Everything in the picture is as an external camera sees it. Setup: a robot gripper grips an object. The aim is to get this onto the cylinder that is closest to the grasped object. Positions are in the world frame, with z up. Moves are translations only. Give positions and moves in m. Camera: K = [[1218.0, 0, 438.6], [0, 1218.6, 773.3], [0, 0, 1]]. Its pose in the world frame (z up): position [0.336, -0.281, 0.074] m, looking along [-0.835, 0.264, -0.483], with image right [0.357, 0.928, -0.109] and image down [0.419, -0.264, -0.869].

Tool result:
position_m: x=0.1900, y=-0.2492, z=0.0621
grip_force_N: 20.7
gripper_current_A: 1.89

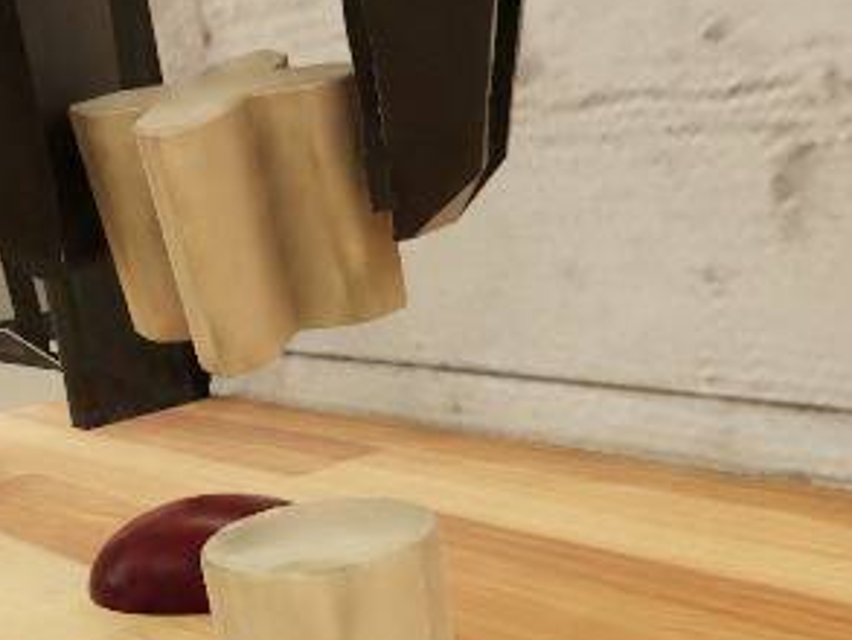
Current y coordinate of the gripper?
-0.2492

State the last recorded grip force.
20.7 N

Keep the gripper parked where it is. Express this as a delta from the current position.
x=0.0000, y=0.0000, z=0.0000

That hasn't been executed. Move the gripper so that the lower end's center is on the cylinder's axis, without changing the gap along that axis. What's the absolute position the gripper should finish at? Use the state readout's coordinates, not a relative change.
x=0.1999, y=-0.2497, z=0.0621
